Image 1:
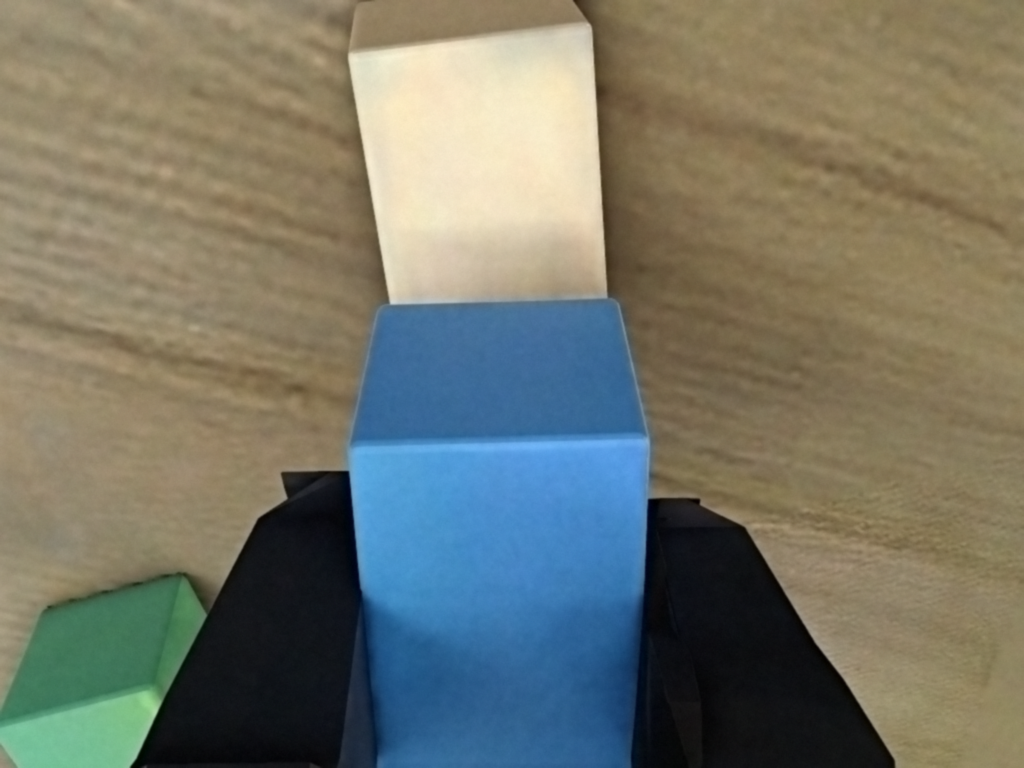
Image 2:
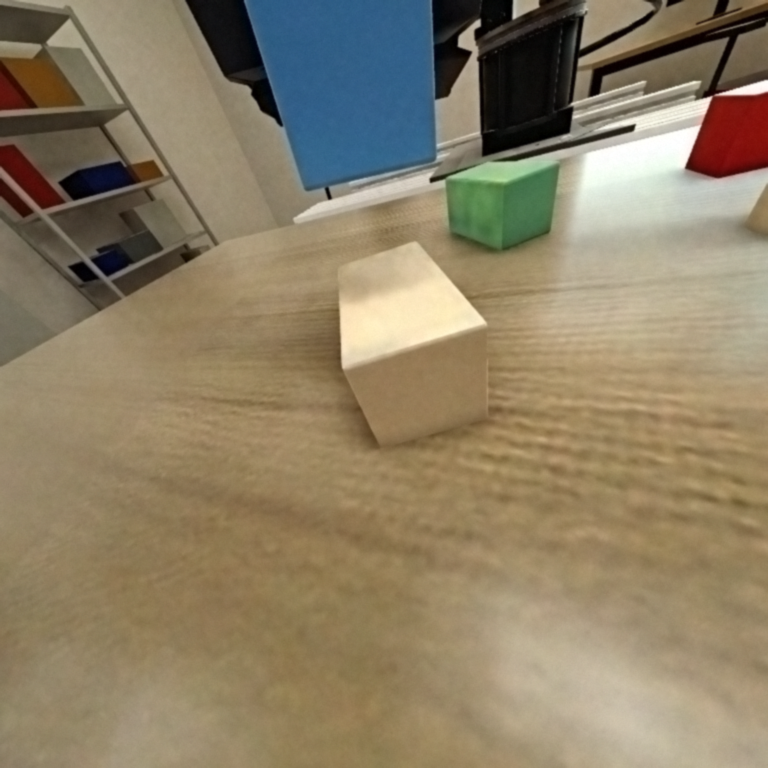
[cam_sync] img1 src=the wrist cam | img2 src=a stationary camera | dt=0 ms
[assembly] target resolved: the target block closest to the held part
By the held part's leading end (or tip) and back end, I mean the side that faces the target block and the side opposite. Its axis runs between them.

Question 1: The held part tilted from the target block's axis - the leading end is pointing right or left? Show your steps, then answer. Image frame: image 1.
Leading end at [506, 510]
20 mm back along its center line: [507, 622]
If it were straight, that would be at [522, 622]
The difference has a component of 14.8 px left
At about 9.31 px/mm, that's 14.8 / 9.31 = 1.6 mm
Its back end leans asin(1.6 / 20) = 5° that way, so its leading end points right
Answer: Right

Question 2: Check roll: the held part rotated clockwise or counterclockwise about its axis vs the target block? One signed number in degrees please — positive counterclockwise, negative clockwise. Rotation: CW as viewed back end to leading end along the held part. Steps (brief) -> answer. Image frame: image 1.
Across its leading end, its midline runs from [391, 511] to [620, 509]
Matched to the target block, that would run from [393, 520] to [620, 500]
So it's rolled about 5° clockwise
Answer: -5

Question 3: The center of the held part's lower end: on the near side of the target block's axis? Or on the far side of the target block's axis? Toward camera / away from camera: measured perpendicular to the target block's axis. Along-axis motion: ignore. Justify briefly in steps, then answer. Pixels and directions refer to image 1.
Image 1: leading end at [506, 510], target block at [496, 266]
Image 2: leading end at [365, 165], target block at [389, 285]
Let g be the gap along the axis, d the offset away from image 1's camera, and s the offset to the right in image 1
s ≈ -3.9 mm
In image 1 it looks 29.6 mm out along the axis: 0.41 g + 0.91 d + 0.03 s = 29.6
In image 2 it looks 31.2 mm out along the axis: 0.92 g + 0.39 d - 0.04 s = 31.2
Solving: g = 24.6 mm, d = 21.6 mm
Answer: Far side

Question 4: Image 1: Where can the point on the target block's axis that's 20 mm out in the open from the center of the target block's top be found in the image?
[509, 336]

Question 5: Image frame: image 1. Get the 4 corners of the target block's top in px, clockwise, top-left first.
[343, 50], [594, 20], [618, 440], [415, 467]

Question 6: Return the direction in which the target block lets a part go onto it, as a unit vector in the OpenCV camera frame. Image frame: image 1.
[-0.09, -0.50, 0.86]

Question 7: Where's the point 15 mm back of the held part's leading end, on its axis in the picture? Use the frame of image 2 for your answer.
[351, 84]

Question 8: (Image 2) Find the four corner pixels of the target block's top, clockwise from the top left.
[336, 265], [417, 239], [491, 321], [339, 367]

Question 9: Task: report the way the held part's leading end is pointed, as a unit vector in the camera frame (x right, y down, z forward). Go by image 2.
[0.18, 0.72, 0.67]

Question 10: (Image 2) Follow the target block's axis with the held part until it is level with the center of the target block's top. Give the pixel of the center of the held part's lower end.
[388, 257]

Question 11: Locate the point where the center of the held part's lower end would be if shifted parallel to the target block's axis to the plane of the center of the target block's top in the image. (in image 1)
[490, 406]
